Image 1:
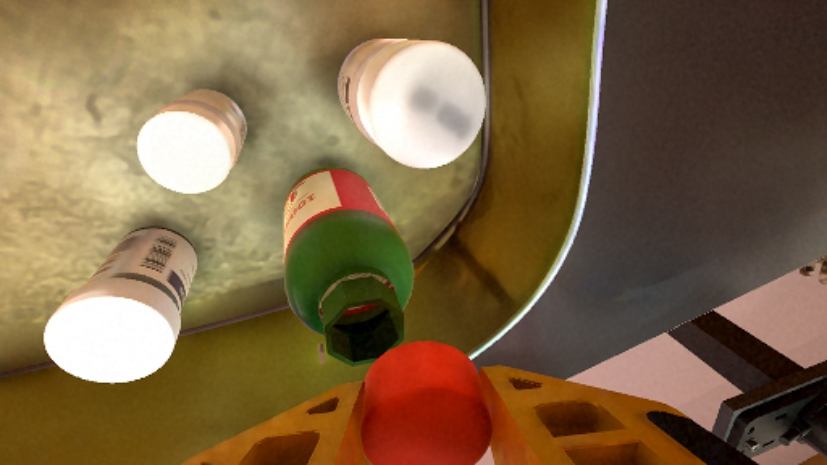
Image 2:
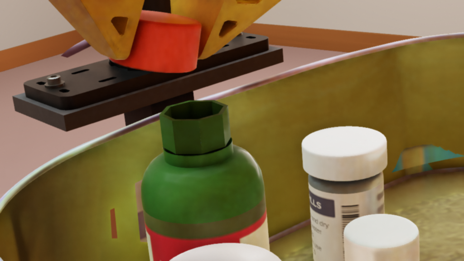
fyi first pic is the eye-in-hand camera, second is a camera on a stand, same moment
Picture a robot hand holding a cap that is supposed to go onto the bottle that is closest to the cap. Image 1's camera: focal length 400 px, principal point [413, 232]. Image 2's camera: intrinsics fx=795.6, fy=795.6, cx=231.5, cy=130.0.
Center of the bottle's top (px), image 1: [365, 333]
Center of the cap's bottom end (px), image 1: [421, 387]
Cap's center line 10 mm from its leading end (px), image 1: [425, 421]
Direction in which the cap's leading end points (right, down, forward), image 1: [-0.06, -0.39, 0.92]
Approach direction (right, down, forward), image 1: [-0.28, -0.42, 0.86]
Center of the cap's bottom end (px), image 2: [152, 63]
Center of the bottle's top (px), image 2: [194, 109]
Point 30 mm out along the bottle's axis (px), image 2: [183, 17]
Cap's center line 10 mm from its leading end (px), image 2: [156, 31]
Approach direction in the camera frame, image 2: [0.09, 0.94, 0.33]
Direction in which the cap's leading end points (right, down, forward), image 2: [-0.13, 0.96, 0.25]
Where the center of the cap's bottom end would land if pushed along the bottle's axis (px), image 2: [159, 114]
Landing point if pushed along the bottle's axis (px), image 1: [403, 340]

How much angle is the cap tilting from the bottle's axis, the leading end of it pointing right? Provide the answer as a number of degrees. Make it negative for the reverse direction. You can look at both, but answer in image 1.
12

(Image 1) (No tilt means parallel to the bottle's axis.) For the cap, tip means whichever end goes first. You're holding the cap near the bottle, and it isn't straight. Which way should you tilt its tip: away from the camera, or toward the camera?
toward

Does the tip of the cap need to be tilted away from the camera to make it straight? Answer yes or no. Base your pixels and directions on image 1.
no

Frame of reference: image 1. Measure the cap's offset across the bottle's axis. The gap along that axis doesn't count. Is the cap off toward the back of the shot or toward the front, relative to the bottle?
Toward the back

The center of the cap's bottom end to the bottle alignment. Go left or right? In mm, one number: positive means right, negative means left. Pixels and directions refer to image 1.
-8.9

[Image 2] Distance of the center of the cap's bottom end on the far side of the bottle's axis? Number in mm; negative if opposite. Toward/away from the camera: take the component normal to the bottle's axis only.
-0.5
